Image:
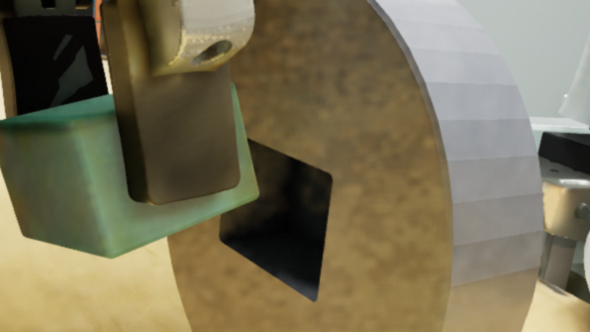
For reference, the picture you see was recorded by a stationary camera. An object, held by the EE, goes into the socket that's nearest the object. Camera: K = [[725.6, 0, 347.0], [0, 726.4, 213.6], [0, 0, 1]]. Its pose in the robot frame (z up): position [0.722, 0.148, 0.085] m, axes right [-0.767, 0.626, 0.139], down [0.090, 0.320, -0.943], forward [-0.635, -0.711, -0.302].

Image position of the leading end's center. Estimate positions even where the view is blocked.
(196, 139)

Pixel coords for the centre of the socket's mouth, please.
(269, 211)

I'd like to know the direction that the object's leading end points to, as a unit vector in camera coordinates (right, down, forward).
[0.67, -0.33, 0.66]

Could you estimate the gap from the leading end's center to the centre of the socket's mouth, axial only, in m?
0.0150 m

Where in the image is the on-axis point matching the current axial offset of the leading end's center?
(213, 217)

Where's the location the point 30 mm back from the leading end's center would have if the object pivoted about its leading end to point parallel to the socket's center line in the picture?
(64, 143)

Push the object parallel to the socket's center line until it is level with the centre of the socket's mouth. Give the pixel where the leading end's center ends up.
(252, 137)

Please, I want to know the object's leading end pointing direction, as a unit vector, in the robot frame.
[-0.97, -0.15, 0.21]

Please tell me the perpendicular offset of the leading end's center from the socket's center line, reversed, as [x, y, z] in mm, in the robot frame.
[0.0, 10.5, -15.3]

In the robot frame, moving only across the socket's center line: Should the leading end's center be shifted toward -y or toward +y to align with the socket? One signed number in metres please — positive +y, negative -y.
0.0105

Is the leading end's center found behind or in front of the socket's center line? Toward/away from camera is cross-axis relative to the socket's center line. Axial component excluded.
behind

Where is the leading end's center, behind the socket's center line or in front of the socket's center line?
behind

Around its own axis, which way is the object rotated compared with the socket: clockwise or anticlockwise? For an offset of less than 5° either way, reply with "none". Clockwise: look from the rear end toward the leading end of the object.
anticlockwise

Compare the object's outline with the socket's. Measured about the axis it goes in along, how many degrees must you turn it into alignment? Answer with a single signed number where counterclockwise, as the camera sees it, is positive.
-12 degrees

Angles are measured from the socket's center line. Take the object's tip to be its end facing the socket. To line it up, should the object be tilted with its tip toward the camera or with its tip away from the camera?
Tilt it 5° with its tip toward the camera.

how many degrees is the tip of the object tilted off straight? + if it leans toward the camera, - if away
-5°

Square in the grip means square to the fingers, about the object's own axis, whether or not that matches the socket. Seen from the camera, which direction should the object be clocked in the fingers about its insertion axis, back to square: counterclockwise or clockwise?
clockwise

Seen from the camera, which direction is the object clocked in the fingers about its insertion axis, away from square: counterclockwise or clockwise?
counterclockwise

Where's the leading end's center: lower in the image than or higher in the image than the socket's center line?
higher

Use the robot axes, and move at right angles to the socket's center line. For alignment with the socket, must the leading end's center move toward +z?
no

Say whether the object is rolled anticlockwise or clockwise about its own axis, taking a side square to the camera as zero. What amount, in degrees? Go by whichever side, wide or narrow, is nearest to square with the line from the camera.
clockwise, 11°

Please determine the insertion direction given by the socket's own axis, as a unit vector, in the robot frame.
[-1.00, 0.00, 0.00]

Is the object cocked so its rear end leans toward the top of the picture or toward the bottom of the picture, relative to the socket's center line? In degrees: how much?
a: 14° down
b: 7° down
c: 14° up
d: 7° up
a

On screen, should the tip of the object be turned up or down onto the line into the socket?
down
